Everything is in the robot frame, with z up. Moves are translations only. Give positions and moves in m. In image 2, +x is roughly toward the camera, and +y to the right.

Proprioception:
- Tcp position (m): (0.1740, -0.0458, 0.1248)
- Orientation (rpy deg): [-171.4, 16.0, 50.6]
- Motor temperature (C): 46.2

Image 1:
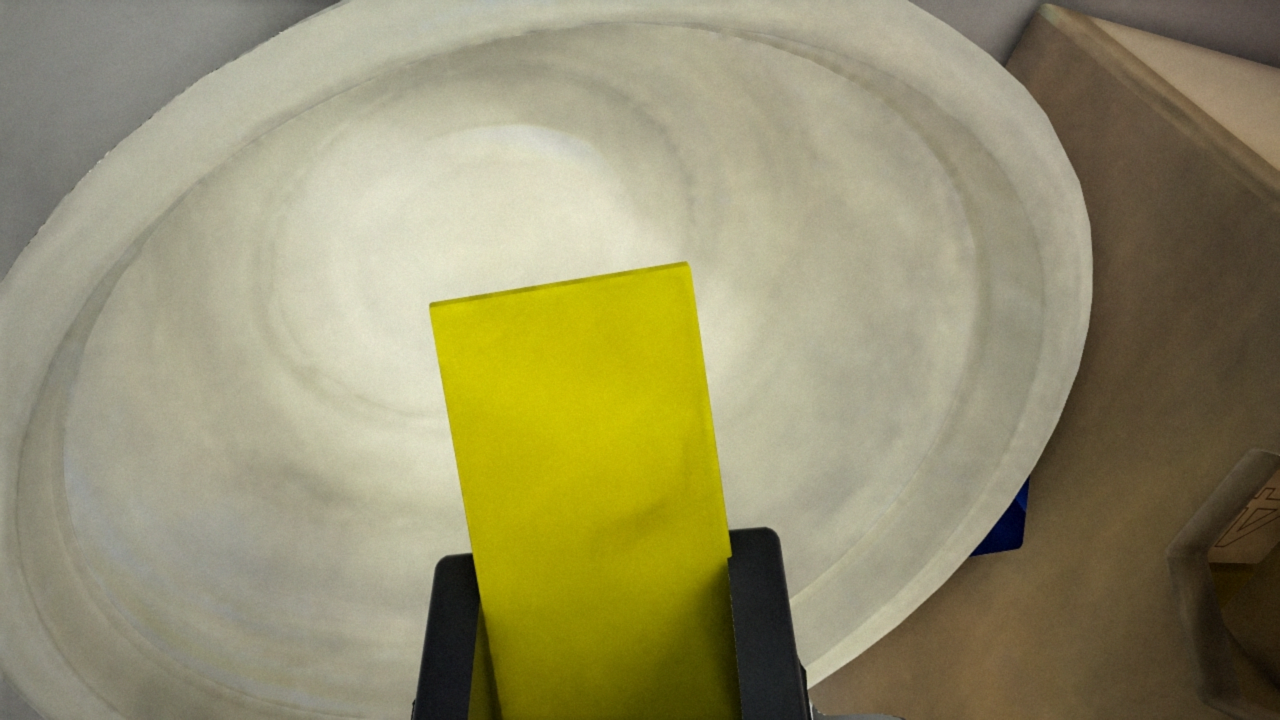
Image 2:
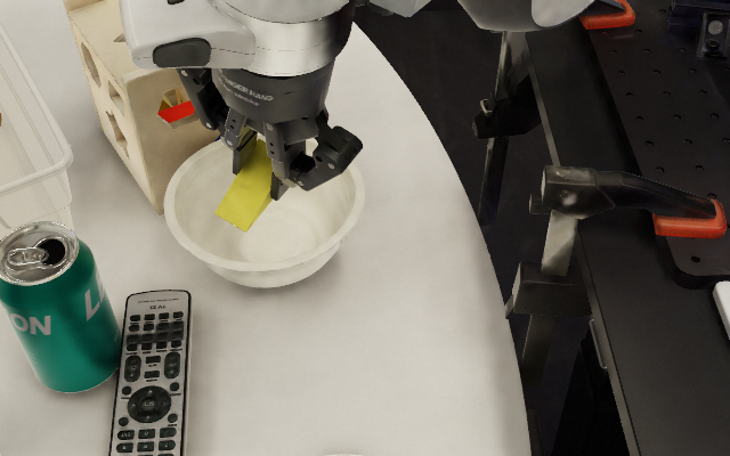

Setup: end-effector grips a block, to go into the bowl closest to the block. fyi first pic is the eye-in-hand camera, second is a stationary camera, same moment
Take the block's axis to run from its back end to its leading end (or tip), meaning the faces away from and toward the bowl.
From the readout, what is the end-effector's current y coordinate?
-0.0458 m
